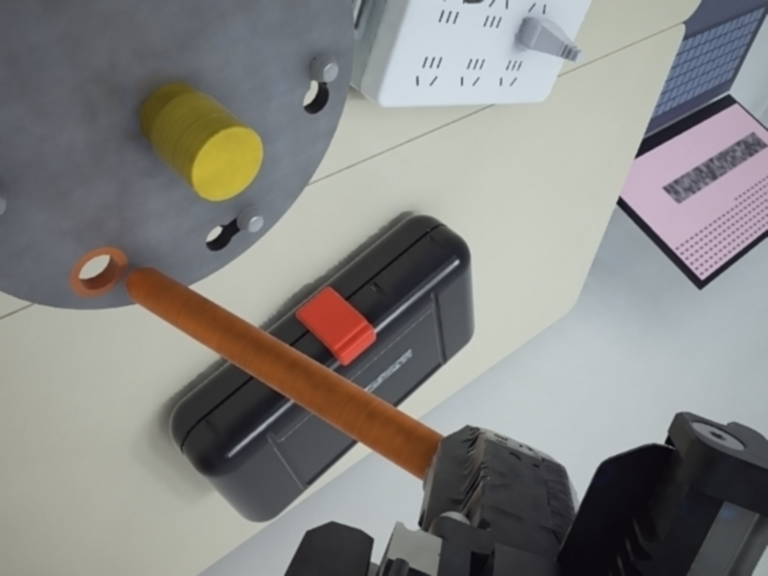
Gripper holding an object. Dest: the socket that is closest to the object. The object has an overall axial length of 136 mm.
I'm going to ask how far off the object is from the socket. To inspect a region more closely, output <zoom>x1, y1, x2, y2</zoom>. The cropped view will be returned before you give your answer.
<zoom>50, 200, 250, 400</zoom>
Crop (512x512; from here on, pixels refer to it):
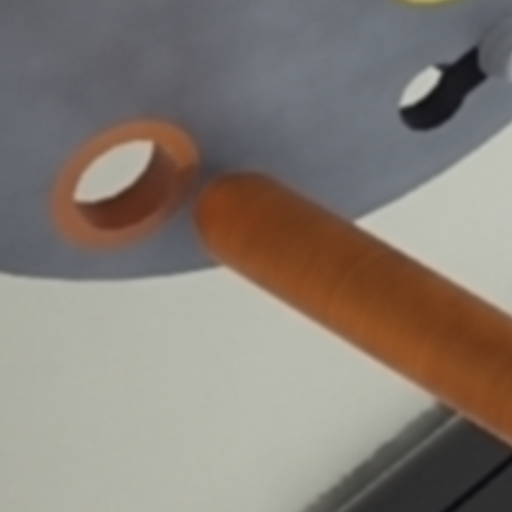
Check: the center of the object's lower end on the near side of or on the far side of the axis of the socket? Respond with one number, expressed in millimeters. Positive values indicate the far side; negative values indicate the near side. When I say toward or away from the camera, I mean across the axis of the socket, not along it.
7.7
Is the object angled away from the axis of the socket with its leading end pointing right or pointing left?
Left
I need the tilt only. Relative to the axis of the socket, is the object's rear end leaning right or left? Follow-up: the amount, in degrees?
Right, 13 degrees
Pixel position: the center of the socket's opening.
(126, 185)
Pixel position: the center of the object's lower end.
(222, 205)
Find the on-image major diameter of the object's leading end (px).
83 px
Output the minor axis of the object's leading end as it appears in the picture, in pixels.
57 px
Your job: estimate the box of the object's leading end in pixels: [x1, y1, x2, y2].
[188, 167, 255, 242]
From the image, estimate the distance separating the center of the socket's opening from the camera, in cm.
23.8 cm
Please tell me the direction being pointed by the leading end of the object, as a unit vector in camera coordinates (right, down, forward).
[-0.80, -0.40, 0.44]
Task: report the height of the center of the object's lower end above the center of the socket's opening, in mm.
4.5 mm
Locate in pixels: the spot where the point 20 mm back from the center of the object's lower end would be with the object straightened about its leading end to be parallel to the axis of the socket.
(310, 303)
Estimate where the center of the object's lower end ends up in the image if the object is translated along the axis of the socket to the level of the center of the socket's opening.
(203, 184)
